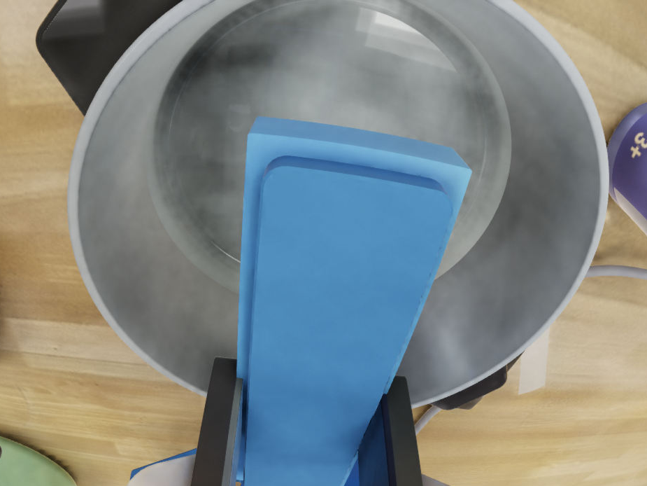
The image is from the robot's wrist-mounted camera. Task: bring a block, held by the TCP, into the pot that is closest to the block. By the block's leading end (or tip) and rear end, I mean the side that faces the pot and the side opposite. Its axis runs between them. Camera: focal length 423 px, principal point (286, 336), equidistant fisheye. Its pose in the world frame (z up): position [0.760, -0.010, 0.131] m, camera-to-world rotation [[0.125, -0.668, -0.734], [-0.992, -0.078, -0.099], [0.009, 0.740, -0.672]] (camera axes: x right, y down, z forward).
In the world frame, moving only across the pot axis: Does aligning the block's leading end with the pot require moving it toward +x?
Yes
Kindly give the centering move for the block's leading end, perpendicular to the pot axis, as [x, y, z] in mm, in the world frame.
[14.4, -7.0, 0.0]
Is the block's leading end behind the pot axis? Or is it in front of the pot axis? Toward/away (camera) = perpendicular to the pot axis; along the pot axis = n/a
Behind
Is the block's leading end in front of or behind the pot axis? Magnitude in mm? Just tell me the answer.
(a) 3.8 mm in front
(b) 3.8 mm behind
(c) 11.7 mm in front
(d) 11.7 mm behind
d
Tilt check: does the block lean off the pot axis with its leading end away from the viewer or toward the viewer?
Away
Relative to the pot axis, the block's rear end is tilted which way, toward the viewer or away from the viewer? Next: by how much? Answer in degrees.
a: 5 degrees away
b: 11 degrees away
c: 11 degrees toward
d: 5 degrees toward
d
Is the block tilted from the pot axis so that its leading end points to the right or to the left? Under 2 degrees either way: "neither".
Right
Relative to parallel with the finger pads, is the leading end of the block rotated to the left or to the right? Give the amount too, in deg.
Right, 1 degree
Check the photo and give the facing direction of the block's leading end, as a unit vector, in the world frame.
[-0.06, -0.07, -1.00]
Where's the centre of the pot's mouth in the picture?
(355, 268)
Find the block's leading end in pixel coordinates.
(314, 347)
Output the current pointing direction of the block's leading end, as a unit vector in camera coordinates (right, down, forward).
[0.05, -0.69, 0.72]
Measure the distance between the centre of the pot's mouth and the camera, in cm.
9.1 cm
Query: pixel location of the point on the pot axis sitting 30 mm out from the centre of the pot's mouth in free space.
(377, 383)
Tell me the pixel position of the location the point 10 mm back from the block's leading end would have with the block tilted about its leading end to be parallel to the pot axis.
(317, 385)
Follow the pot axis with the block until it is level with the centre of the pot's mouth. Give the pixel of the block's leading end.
(312, 313)
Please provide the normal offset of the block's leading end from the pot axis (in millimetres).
16.1 mm
